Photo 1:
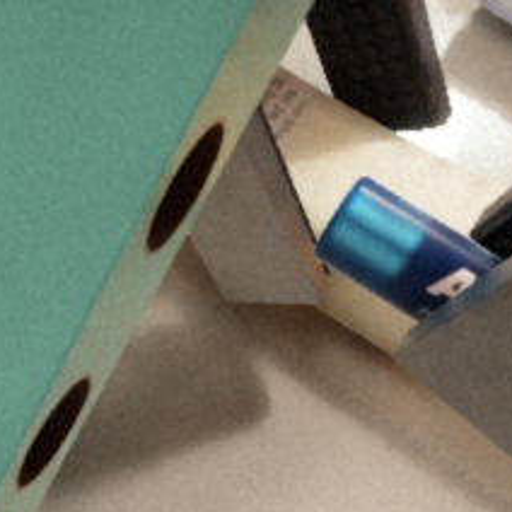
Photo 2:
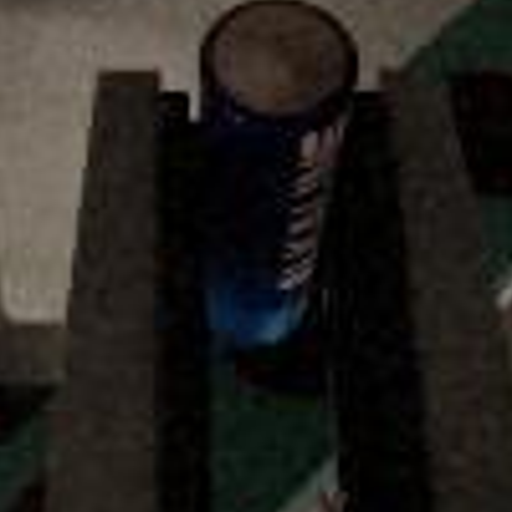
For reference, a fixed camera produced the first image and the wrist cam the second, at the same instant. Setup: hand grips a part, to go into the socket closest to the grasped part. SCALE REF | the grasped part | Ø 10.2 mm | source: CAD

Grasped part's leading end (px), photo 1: (335,214)
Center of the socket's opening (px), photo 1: (185,188)
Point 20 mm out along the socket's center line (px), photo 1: (338,278)
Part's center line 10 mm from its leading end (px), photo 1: (412,261)
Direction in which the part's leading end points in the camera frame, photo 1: [-0.83, -0.55, 0.10]
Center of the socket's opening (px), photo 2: (300,323)
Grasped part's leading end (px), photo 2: (252,296)
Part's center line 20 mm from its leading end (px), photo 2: (262,209)
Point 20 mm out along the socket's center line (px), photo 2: (317,262)
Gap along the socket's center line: 16 mm
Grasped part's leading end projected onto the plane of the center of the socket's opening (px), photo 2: (246,341)
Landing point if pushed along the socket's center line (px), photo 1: (215,144)
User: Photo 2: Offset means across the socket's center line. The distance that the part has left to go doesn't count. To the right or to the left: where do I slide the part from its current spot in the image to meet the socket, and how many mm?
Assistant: To the right, 5 mm
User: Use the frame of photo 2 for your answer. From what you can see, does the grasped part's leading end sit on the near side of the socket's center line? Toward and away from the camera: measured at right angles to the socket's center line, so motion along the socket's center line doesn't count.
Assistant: Yes
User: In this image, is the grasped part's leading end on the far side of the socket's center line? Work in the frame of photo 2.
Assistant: No
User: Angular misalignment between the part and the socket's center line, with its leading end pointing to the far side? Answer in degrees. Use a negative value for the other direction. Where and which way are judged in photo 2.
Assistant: -3
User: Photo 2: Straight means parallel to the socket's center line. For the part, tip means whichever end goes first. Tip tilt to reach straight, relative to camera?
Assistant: 3° away from the camera.
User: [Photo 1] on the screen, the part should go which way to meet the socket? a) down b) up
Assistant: a
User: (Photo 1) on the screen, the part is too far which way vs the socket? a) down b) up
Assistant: b
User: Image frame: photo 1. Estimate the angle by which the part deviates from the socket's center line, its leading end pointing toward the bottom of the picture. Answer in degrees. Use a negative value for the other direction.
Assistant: -2
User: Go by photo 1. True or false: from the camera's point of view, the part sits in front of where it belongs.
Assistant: False
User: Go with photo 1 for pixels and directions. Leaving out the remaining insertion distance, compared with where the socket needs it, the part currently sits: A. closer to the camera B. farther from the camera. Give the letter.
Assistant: B
